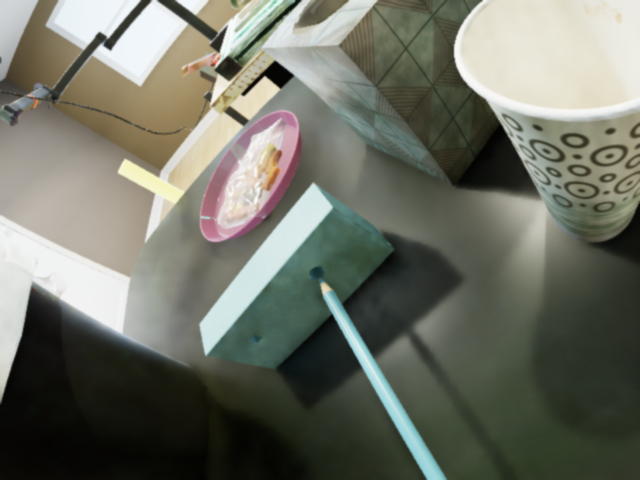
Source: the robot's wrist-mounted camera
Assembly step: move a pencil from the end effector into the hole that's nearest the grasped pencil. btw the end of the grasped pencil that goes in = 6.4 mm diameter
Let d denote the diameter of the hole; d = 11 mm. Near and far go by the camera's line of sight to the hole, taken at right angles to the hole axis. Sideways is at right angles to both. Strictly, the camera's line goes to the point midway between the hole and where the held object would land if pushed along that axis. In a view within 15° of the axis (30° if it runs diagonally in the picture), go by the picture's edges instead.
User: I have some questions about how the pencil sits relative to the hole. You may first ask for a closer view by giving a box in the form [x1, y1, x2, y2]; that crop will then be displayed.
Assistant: [280, 230, 380, 330]
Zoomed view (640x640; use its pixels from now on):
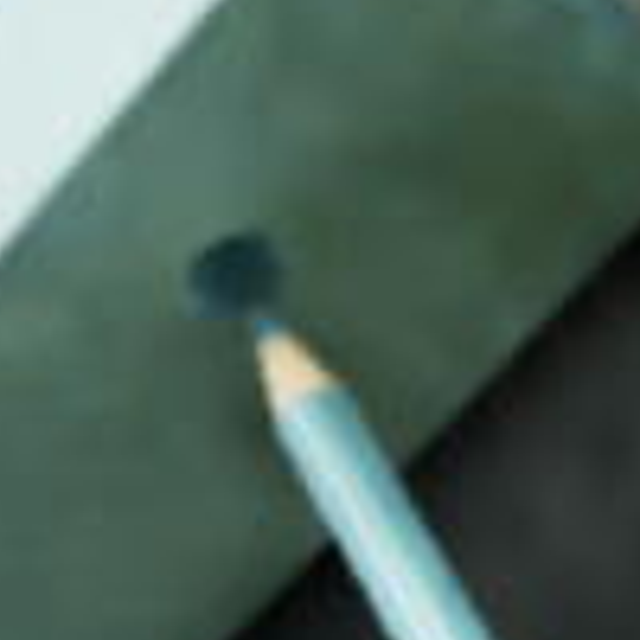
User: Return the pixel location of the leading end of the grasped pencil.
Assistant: (254, 310)
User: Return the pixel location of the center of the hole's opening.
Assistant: (235, 276)
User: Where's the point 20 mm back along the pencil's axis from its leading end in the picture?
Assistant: (339, 459)
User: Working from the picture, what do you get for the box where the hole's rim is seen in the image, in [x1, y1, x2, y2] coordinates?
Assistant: [183, 232, 287, 318]
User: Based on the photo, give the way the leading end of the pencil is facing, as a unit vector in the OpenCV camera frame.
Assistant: [-0.37, -0.58, 0.73]
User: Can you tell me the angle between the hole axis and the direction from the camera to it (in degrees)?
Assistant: 48.0 deg
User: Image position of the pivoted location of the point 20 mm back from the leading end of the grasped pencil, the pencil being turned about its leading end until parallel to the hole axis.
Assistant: (339, 459)
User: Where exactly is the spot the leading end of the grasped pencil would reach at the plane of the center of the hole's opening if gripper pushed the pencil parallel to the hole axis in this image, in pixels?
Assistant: (225, 259)
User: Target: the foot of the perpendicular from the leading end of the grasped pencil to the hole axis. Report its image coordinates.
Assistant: (264, 327)
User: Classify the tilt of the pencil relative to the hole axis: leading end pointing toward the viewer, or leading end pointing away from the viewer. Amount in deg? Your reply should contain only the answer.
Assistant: 0.0 deg
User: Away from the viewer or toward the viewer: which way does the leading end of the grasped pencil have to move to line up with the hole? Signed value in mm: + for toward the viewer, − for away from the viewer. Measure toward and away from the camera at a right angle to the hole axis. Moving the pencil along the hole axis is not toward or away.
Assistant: -3
